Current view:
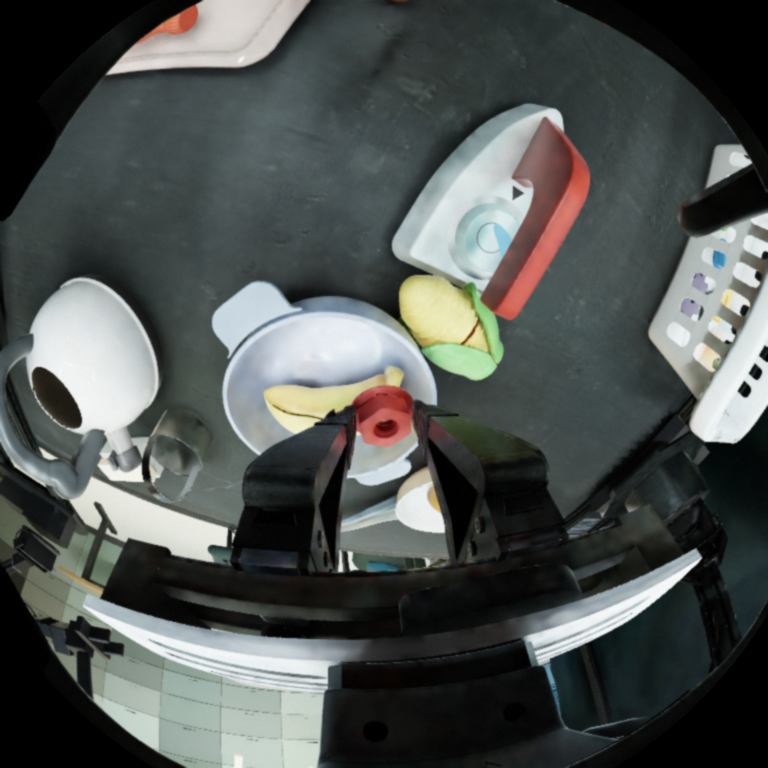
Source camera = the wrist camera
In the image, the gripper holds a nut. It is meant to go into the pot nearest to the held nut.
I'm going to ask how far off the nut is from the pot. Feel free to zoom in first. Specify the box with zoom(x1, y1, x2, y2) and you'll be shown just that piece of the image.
zoom(180, 150, 650, 620)
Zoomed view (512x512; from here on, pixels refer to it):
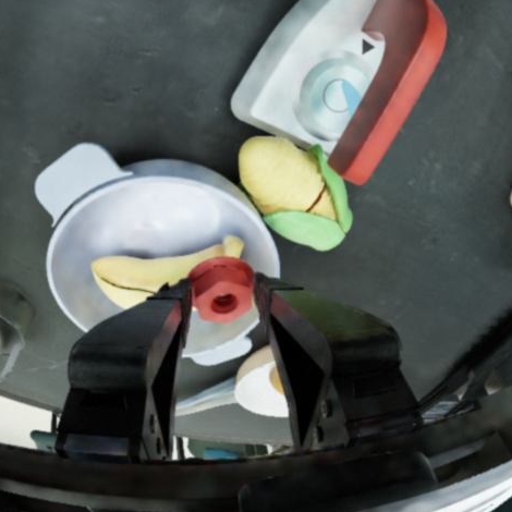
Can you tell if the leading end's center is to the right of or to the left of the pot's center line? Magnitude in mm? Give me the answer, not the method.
27.8 mm right
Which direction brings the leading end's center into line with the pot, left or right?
left
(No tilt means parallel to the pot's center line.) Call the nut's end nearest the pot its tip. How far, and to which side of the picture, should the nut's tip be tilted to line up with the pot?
5° to the right
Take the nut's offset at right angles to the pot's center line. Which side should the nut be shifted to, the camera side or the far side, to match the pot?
The far side, 7.8 mm.
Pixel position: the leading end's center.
(219, 284)
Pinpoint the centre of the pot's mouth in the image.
(162, 288)
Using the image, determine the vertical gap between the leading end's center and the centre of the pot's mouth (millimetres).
6.7
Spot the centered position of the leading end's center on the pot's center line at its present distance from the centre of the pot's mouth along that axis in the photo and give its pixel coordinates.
(161, 297)
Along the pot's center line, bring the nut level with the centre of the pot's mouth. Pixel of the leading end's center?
(218, 275)
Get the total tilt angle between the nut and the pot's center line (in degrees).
5
